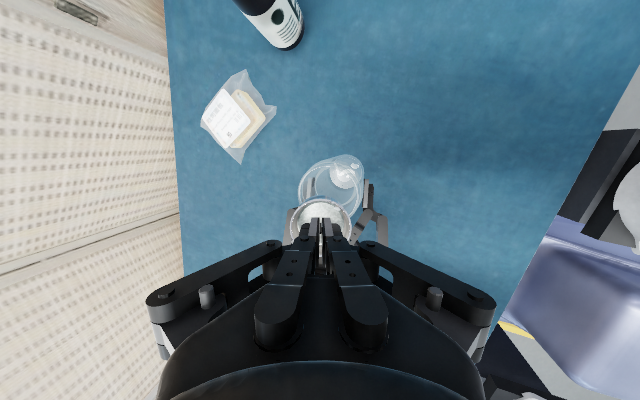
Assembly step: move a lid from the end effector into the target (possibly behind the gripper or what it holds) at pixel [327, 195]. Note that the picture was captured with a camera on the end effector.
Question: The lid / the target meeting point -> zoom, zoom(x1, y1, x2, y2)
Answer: zoom(250, 140, 410, 300)
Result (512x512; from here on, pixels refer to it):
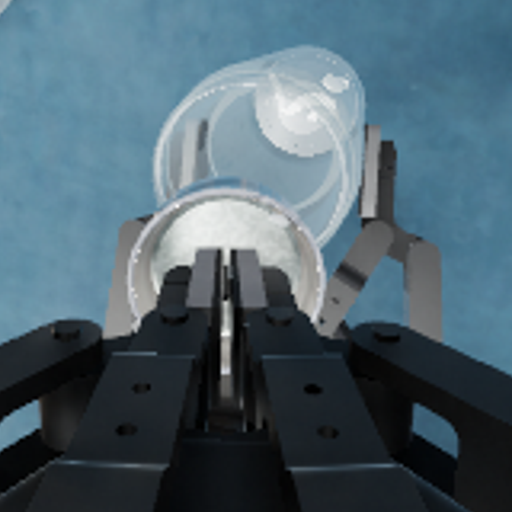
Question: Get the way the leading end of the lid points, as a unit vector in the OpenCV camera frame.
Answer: [0.01, -0.25, 0.97]
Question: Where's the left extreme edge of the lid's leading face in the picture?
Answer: (144, 254)
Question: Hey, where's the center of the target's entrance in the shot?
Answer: (248, 178)
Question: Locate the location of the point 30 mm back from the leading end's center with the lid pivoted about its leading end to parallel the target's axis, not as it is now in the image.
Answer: (200, 299)
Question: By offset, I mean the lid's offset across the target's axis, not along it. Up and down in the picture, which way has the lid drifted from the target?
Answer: Down
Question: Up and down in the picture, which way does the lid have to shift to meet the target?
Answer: Up
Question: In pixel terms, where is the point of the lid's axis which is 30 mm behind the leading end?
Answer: (226, 298)
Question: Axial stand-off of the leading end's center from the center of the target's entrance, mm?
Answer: Hard to tell from this far: roughly 12 to 32 mm. A closer look would settle it.
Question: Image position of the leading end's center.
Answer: (226, 255)
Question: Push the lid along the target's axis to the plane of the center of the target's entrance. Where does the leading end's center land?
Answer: (236, 238)
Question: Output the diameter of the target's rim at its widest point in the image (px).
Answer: 178 px
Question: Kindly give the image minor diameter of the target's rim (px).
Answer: 169 px
